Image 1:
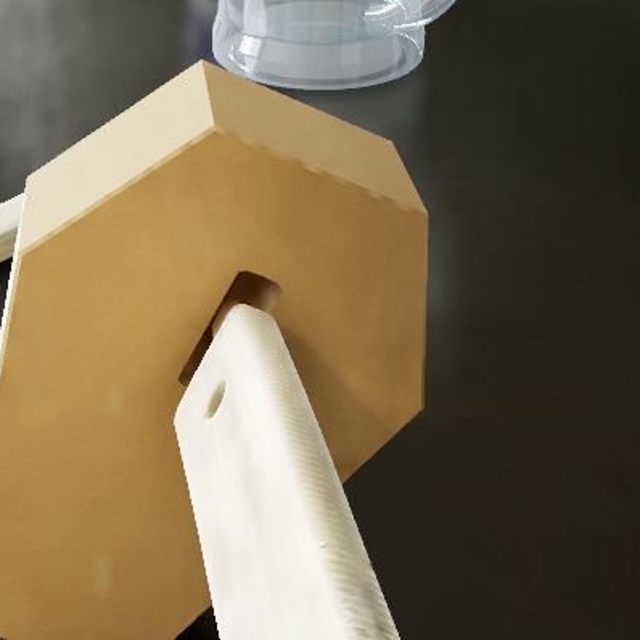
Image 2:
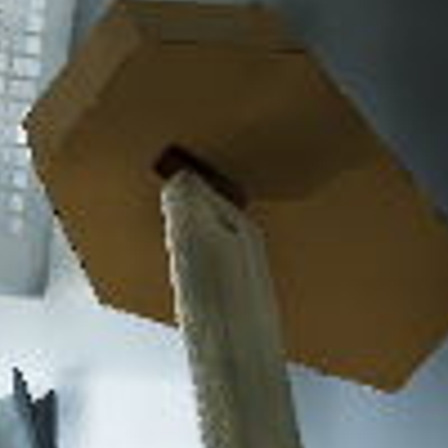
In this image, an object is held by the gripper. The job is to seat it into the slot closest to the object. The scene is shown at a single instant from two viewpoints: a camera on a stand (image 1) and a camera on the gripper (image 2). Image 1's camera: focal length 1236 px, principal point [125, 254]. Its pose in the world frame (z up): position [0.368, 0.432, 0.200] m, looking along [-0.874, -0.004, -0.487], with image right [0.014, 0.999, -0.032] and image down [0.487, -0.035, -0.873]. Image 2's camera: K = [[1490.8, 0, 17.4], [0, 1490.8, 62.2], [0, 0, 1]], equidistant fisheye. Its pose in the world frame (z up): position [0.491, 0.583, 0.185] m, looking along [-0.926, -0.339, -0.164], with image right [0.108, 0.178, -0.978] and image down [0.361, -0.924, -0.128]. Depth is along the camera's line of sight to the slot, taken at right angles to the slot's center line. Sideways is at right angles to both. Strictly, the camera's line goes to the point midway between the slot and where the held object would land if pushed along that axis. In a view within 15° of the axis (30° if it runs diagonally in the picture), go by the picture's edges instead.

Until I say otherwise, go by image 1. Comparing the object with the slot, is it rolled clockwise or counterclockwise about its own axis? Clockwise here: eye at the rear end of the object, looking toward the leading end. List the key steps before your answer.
Across its leading end, its midline runs from [202, 356] to [240, 373]
Matched to the slot, that would run from [202, 357] to [240, 372]
So it's rolled about 2° clockwise
Final answer: clockwise
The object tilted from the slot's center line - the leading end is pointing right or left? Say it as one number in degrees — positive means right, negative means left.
-3
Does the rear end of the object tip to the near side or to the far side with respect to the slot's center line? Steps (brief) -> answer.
If it were straight, the object would be seen about 35° from end-on
It's seen about 24° from end-on
Its rear end leans 35 - 24 = 11° to the near side, so its leading end points to the far side
Final answer: near side
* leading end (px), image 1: [221, 364]
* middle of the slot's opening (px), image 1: [229, 335]
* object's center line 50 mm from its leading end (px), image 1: [261, 519]
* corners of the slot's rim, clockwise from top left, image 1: [240, 267], [285, 285], [218, 398], [175, 382]
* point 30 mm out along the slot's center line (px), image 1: [246, 443]
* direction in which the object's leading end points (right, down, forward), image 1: [-0.03, -0.31, 0.95]
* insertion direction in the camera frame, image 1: [-0.01, -0.49, 0.87]
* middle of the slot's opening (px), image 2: [202, 182]
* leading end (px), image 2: [211, 206]
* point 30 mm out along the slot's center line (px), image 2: [233, 243]
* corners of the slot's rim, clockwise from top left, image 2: [172, 140], [255, 195], [232, 222], [149, 169]
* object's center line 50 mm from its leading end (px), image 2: [222, 307]
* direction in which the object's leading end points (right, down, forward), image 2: [0.07, -0.31, 0.95]
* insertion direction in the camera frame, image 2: [-0.11, -0.36, 0.93]
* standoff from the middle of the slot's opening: 8.1 mm
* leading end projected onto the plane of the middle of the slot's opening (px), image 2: [203, 190]
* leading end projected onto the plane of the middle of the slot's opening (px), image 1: [217, 338]
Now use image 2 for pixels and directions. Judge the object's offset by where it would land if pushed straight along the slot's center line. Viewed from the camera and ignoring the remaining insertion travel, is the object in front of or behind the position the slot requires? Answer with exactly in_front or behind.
behind
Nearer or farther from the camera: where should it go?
nearer
